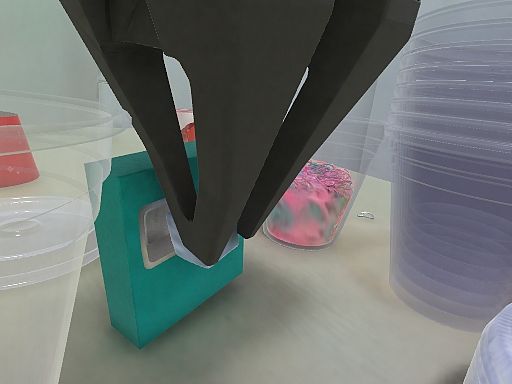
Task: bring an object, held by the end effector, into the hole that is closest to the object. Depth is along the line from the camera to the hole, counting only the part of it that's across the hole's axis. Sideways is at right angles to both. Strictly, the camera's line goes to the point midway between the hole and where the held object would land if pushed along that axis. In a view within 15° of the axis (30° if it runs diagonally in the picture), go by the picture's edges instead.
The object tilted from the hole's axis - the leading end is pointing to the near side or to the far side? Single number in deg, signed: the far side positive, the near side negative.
3
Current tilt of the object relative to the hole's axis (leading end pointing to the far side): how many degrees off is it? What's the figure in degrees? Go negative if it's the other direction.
3
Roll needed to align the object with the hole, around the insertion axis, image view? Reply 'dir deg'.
cw 7
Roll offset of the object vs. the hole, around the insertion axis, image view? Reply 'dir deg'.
ccw 7
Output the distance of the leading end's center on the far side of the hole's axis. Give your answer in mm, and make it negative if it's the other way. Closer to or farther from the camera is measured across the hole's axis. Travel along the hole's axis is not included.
4.0
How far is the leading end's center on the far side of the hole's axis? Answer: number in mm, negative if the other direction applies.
4.0
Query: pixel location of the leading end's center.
(187, 222)
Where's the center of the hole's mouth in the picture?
(170, 227)
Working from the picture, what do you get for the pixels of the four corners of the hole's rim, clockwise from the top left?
(142, 211), (191, 193), (193, 241), (148, 265)
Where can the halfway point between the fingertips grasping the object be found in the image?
(219, 241)
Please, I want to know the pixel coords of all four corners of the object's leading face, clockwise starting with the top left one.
(162, 212), (202, 191), (208, 231), (172, 255)
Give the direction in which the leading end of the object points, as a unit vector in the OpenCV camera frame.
[-0.79, -0.21, 0.58]
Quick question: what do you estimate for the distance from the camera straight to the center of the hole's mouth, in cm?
11.9 cm
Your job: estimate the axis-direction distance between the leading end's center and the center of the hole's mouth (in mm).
2.6
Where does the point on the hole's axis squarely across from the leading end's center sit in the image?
(175, 230)
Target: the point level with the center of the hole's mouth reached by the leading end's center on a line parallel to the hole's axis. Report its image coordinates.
(182, 220)
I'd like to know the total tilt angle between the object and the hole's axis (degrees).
4
